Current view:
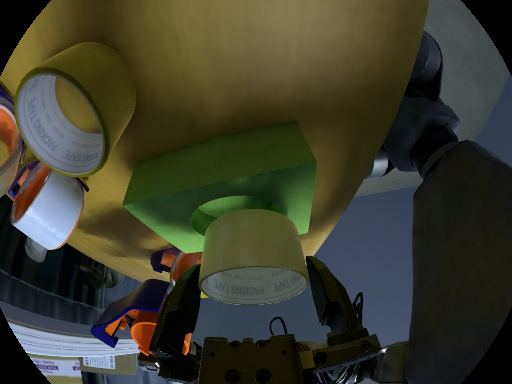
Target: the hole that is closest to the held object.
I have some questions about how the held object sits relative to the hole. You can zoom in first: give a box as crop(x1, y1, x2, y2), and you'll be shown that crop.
crop(100, 150, 310, 360)
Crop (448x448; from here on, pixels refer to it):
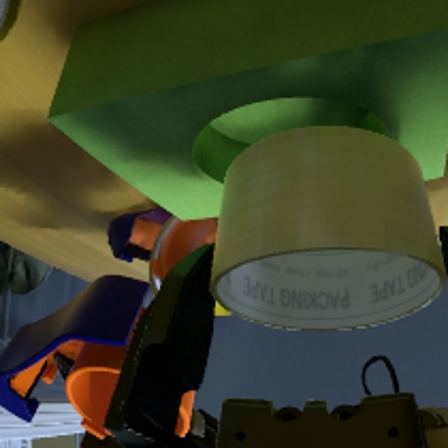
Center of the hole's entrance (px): (292, 155)
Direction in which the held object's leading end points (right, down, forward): [-0.05, -0.64, 0.76]
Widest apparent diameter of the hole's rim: 198 px
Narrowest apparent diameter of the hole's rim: 95 px

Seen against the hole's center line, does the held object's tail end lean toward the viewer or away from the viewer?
Toward

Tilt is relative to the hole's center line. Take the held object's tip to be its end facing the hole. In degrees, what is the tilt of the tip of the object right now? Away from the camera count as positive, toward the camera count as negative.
+13°
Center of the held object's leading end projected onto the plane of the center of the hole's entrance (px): (319, 156)
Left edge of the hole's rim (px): (196, 163)
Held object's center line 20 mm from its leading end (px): (326, 238)
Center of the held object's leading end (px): (324, 194)

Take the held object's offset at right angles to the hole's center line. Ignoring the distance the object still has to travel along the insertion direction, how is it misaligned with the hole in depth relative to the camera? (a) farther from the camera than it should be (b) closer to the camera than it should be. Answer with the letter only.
a

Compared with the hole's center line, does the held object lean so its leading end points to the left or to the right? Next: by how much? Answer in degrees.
4° right

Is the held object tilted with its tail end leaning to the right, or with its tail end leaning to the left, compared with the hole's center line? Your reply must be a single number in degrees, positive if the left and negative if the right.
4
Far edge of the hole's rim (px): (298, 193)
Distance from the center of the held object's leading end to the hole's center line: 12 mm
